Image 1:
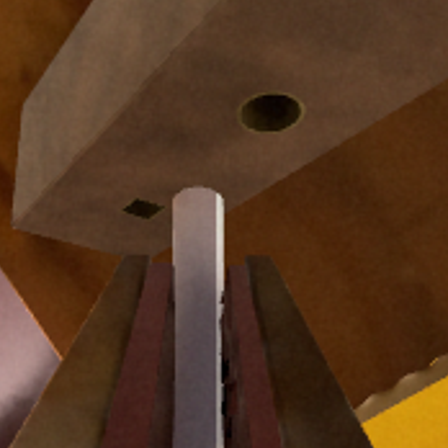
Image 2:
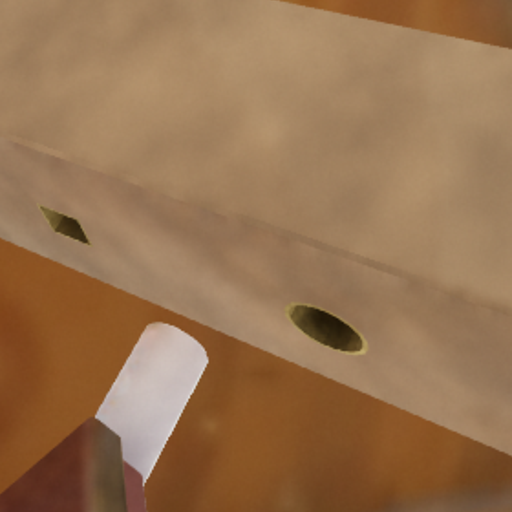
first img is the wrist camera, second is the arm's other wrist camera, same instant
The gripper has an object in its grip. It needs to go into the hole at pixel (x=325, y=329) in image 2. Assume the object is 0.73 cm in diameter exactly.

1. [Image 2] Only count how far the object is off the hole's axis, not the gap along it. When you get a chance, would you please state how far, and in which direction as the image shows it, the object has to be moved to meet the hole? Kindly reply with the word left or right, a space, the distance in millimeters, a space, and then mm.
right 12.8 mm
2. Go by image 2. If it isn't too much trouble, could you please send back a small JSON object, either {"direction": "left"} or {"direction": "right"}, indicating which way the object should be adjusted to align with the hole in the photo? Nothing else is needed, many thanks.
{"direction": "right"}
